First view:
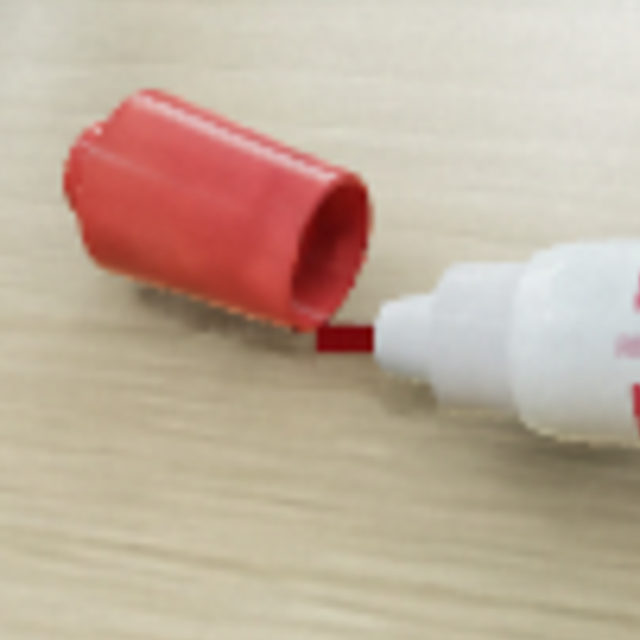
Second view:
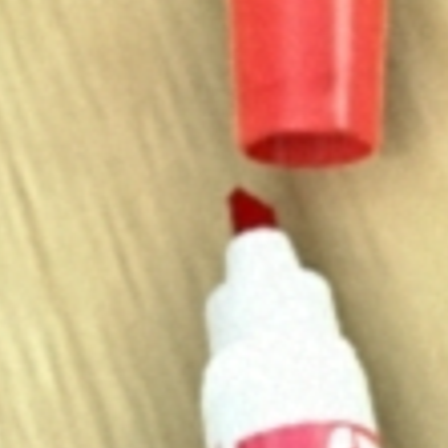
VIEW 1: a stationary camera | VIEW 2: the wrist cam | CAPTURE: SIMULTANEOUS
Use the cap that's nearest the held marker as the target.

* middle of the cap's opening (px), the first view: (330, 255)
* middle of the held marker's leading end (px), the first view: (320, 337)
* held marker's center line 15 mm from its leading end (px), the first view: (475, 340)
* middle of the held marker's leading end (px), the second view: (242, 192)
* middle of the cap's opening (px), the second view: (308, 149)
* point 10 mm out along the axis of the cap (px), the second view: (308, 241)
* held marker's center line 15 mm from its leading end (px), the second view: (263, 316)
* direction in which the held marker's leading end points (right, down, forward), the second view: [-0.19, -0.81, 0.55]
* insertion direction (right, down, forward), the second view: [-0.02, -0.95, 0.33]
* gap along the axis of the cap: 3.7 mm
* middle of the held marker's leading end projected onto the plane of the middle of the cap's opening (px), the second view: (242, 159)
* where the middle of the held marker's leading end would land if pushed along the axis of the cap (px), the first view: (287, 324)

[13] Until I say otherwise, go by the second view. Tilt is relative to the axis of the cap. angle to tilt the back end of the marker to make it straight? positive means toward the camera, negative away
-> -15.6°

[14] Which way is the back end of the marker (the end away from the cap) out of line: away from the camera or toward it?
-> Toward it

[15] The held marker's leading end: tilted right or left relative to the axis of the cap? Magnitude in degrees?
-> 8.8° left

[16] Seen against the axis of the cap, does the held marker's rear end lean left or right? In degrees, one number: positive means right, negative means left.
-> 8.8

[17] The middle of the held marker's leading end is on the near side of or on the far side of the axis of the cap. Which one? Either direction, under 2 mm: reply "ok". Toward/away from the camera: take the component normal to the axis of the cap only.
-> far side

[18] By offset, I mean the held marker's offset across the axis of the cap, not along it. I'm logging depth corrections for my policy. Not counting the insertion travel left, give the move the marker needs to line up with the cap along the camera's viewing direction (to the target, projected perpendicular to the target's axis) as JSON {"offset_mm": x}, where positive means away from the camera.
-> {"offset_mm": -3.9}
